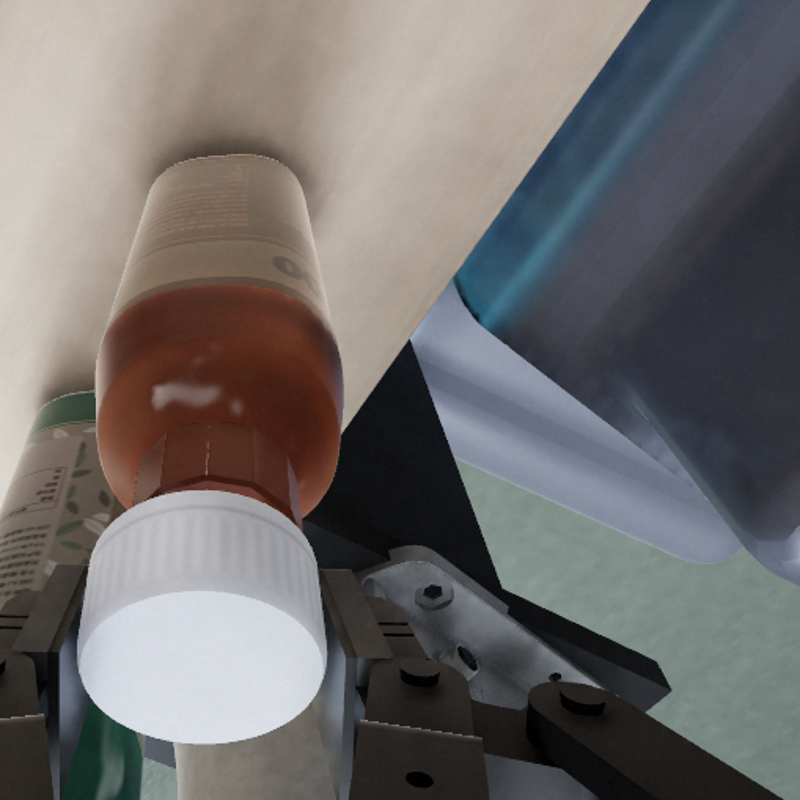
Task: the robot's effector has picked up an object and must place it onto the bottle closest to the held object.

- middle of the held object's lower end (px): [203, 569]
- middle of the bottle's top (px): [213, 546]
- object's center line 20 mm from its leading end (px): [201, 668]
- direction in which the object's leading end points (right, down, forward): [0.01, -0.56, 0.83]
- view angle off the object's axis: 47 degrees
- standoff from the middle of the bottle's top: 10 mm
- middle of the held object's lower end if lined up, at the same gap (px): [211, 586]
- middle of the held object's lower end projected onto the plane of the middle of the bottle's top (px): [205, 530]
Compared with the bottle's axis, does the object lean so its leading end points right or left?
left
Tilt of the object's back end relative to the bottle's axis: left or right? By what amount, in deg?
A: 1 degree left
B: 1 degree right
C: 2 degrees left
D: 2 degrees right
D
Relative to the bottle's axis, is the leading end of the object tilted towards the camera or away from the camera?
towards
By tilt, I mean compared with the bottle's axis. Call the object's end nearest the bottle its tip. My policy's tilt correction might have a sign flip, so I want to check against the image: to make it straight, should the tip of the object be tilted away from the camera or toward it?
The tip should be tilted away from the camera.
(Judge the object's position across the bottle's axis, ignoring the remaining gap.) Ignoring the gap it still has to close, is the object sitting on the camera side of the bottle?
Yes
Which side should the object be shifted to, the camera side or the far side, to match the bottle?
The far side, 4 mm.
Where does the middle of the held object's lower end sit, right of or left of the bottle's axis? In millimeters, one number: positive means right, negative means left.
-2
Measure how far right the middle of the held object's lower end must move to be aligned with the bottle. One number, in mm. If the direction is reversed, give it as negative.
2
